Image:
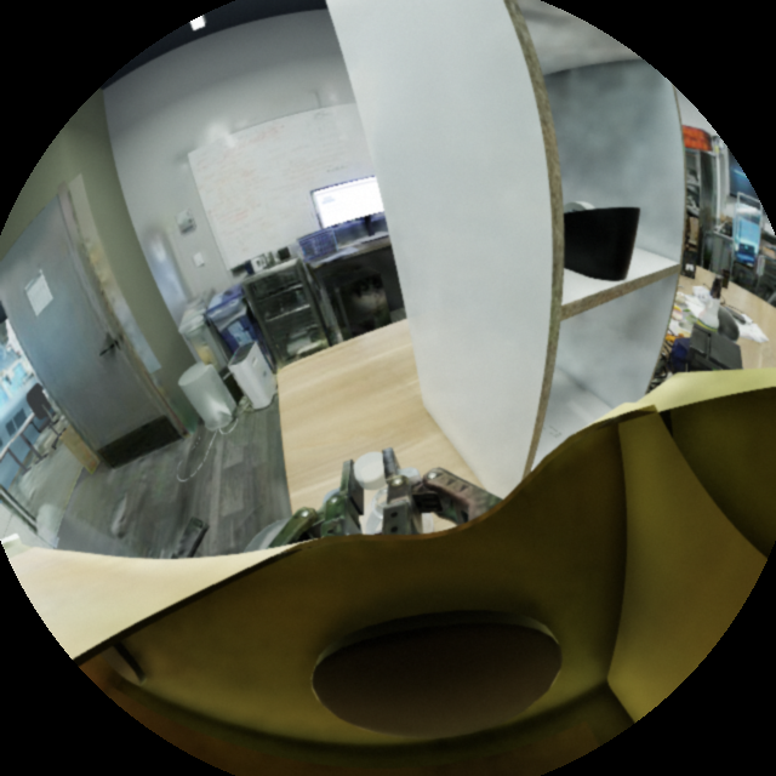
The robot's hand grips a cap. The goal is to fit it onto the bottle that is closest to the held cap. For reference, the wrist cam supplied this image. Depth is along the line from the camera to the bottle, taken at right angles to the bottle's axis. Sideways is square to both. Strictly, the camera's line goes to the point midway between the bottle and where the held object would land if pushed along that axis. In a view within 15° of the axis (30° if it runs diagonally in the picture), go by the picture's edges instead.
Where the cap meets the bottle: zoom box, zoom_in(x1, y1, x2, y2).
zoom_in(310, 420, 440, 550)
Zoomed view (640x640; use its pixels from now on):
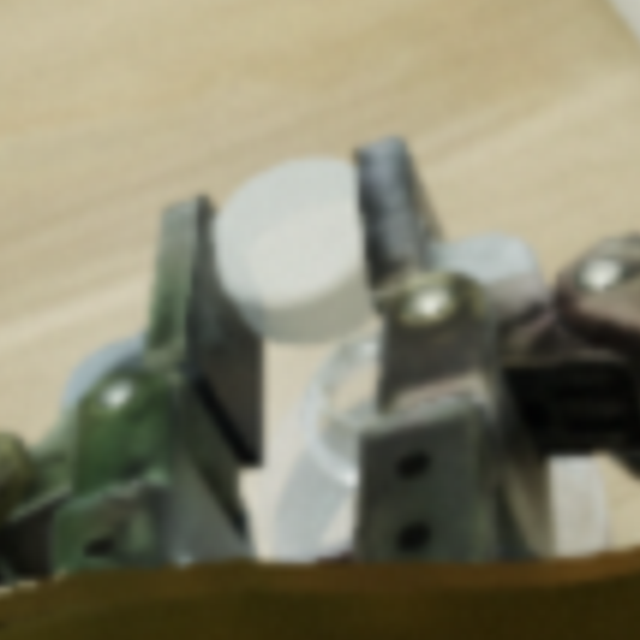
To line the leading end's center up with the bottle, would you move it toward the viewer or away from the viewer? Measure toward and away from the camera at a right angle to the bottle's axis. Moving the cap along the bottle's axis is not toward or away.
Away
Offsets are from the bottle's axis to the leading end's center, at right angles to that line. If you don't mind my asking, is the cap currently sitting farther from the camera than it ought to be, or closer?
closer
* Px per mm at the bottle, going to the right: 6.1
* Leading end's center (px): (319, 271)
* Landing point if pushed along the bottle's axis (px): (378, 399)
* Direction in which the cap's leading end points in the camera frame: [0.31, 0.76, 0.57]
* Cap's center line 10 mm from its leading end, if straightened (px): (302, 230)
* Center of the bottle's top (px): (372, 376)
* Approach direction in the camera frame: [0.21, 0.77, 0.61]
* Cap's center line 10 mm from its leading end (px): (294, 230)
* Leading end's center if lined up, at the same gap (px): (314, 246)
